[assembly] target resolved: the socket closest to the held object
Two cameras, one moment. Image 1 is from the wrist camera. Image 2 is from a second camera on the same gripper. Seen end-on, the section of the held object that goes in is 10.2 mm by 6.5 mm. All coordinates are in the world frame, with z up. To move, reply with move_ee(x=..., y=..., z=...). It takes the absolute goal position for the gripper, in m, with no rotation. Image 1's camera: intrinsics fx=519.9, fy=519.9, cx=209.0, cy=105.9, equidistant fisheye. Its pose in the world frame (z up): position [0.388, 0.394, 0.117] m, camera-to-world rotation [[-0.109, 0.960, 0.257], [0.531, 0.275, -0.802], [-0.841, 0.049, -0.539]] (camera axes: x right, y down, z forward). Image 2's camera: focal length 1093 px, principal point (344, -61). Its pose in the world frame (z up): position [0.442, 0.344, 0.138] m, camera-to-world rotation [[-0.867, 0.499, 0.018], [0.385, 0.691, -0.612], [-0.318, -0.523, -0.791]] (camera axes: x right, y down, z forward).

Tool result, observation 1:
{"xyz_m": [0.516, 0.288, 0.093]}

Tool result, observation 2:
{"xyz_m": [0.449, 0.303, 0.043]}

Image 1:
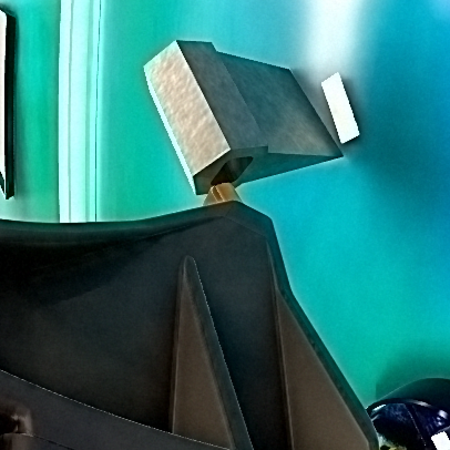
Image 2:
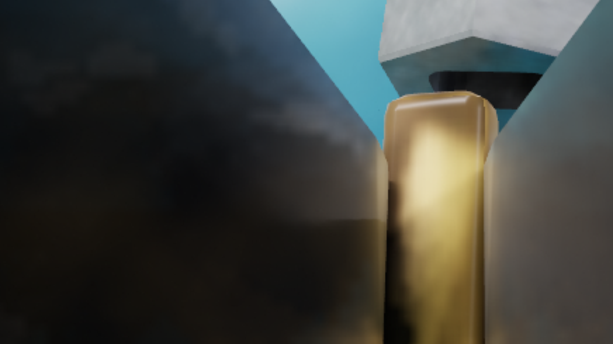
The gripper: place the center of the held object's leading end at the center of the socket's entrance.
move_ee(x=0.444, y=0.302, z=0.038)
